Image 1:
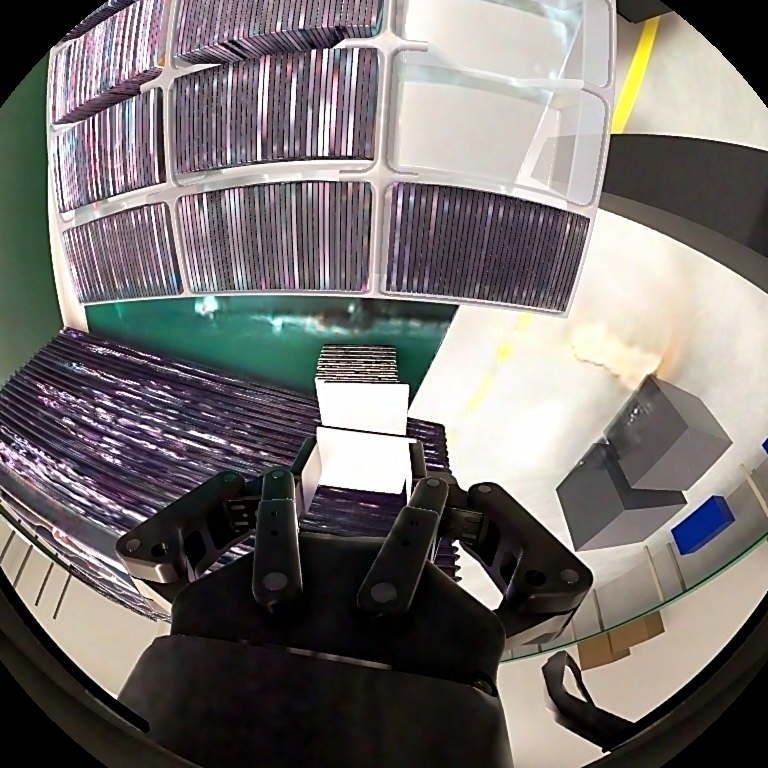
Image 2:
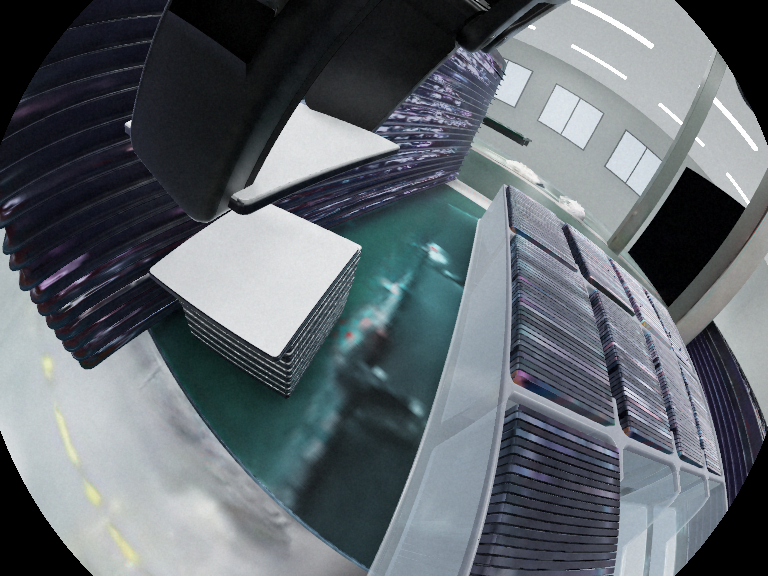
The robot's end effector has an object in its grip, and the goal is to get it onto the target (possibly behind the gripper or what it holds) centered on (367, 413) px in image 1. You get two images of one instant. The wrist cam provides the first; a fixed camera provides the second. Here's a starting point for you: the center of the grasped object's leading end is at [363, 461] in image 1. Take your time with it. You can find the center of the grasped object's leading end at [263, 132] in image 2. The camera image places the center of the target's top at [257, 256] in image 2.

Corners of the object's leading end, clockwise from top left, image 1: [317, 423], [417, 436], [400, 490], [317, 480]
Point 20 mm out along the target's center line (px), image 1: [364, 438]
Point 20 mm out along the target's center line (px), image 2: [261, 193]
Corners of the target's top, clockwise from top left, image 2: [145, 270], [251, 197], [361, 247], [277, 361]
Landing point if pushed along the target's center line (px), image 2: [254, 255]
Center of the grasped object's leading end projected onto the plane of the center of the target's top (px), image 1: [367, 414]

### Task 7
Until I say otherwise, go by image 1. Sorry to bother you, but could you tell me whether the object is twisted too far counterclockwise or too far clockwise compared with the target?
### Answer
Clockwise

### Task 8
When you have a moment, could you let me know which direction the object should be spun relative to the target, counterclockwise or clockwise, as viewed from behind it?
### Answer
Counterclockwise

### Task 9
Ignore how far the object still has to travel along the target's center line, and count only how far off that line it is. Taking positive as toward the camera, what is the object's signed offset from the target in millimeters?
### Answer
-1 mm

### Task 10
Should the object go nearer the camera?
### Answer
Yes

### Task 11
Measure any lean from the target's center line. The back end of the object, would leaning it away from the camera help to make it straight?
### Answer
Yes

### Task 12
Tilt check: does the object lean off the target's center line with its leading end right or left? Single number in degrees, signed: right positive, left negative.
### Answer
0

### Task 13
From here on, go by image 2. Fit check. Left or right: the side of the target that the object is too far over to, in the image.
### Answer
Left
